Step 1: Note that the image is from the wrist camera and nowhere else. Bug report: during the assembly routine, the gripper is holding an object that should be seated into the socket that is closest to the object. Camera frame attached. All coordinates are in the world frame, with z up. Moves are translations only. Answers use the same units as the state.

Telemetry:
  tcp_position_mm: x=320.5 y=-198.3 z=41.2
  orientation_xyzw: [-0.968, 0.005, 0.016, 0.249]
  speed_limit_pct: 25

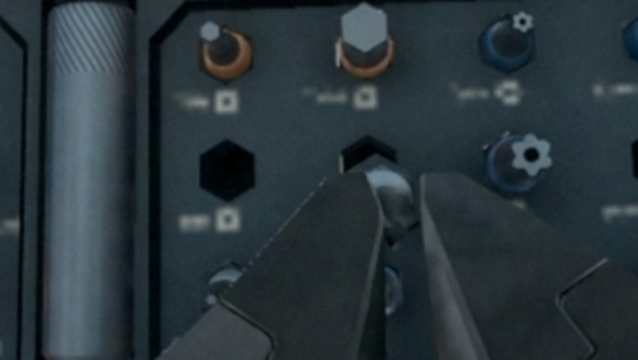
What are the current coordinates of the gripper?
x=320.5 y=-198.3 z=41.2
